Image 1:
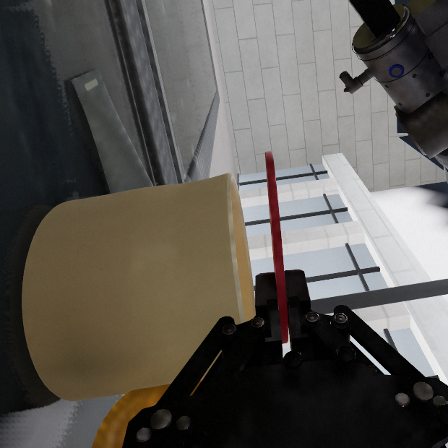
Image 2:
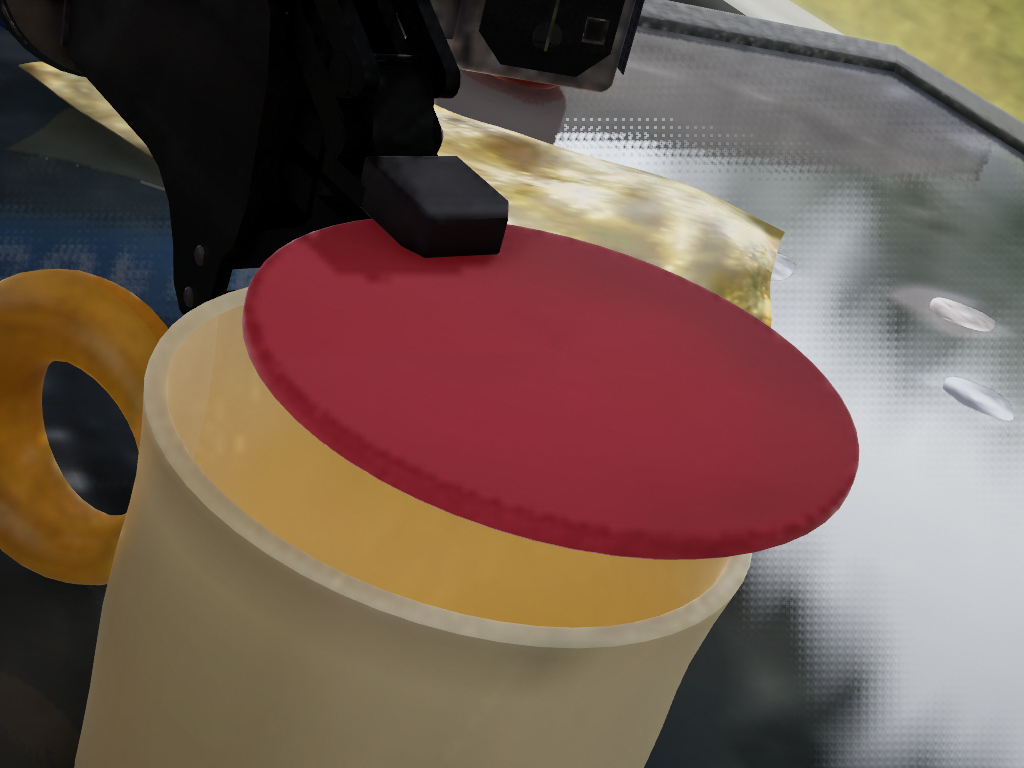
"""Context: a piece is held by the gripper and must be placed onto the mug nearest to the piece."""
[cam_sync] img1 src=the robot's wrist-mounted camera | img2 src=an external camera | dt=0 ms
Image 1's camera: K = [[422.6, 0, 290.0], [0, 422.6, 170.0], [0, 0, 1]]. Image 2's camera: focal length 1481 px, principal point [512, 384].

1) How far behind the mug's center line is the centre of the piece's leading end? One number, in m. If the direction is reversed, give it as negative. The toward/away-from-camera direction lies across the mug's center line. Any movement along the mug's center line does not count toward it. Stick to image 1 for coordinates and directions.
+0.0005
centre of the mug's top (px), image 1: [246, 268]
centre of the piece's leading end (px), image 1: [272, 244]
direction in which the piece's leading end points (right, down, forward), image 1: [-0.99, 0.08, -0.06]
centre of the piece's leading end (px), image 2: [553, 371]
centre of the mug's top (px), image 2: [462, 429]
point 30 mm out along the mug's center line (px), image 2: [524, 250]
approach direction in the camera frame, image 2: [-0.30, 0.84, 0.45]
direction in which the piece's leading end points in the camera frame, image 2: [-0.24, 0.85, 0.46]
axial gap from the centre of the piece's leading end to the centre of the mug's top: 0.0139 m
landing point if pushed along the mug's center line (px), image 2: [523, 450]
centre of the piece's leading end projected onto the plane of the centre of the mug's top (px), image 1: [243, 248]
